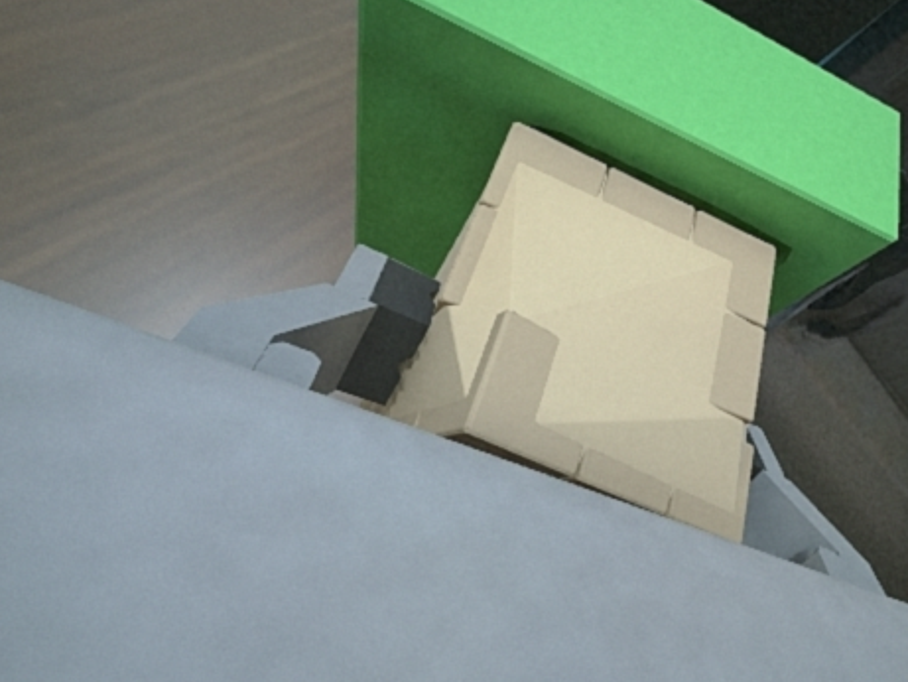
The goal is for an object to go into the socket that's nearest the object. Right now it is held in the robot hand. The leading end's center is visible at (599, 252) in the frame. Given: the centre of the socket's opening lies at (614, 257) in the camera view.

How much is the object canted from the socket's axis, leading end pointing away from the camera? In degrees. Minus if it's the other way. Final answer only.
-1

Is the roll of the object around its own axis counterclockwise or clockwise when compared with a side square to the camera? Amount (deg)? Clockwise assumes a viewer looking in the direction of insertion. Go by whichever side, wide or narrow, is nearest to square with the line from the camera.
clockwise, 13 deg

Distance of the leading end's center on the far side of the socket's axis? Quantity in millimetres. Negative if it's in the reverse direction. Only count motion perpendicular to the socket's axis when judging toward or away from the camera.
-4.5

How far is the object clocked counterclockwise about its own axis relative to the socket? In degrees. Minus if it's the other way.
-1
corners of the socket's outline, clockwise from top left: (524, 115), (804, 248), (669, 345), (468, 263)
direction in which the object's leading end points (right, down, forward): [0.23, -0.86, 0.45]
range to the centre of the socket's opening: 14.0 cm
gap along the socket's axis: 2.8 mm
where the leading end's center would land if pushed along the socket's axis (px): (602, 242)
